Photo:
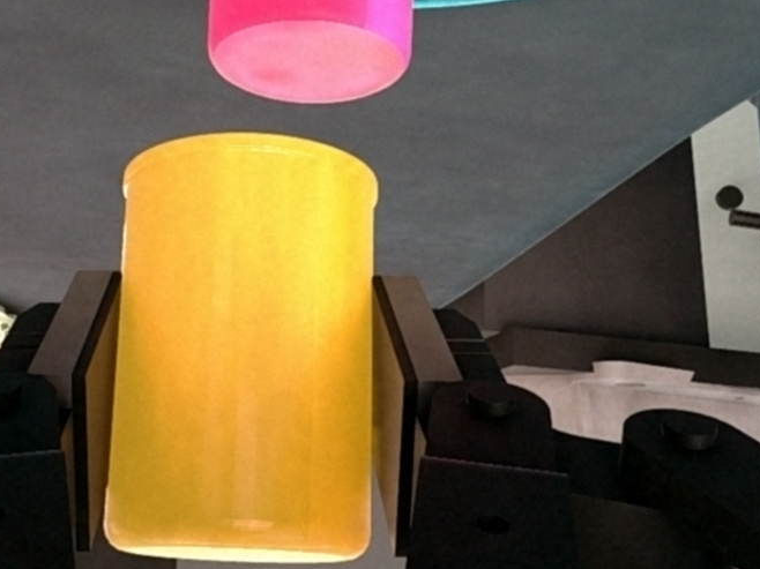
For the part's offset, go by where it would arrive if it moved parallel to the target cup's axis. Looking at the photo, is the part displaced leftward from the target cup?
Yes

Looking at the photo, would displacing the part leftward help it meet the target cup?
No

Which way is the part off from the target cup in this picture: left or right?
left

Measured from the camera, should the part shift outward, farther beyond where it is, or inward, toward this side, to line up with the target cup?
Inward

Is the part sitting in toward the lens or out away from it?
out

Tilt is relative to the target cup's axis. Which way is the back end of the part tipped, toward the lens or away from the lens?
Toward the lens

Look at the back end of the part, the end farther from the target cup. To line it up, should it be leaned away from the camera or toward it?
Away

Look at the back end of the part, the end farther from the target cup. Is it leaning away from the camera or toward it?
Toward it
